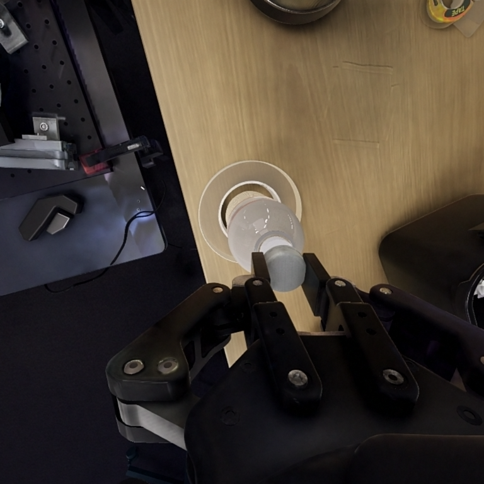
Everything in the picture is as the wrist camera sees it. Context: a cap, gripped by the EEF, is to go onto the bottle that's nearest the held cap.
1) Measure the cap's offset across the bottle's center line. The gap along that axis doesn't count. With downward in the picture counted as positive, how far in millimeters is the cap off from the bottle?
+3.9 mm

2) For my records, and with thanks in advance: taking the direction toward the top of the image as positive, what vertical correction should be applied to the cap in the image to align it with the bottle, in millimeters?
+3.9 mm

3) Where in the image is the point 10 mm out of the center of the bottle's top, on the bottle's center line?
(281, 260)

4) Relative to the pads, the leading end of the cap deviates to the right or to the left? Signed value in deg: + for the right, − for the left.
0

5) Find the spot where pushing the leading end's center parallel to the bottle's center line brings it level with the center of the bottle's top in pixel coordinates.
(279, 261)

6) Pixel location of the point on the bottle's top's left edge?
(261, 256)

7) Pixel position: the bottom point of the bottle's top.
(277, 271)

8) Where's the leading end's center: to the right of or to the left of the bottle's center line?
right

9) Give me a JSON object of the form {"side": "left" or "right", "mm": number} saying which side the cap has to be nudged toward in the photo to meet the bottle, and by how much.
{"side": "left", "mm": 1.1}

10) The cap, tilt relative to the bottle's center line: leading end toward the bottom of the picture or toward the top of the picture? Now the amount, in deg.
up, 8 degrees

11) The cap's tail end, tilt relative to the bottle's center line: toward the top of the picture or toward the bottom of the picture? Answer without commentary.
down

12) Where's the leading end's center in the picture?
(281, 265)

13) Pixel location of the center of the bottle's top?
(278, 255)

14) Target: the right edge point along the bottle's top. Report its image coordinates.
(294, 255)

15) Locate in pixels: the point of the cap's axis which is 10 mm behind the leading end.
(284, 272)

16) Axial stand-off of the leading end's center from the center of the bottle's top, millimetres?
7.5 mm
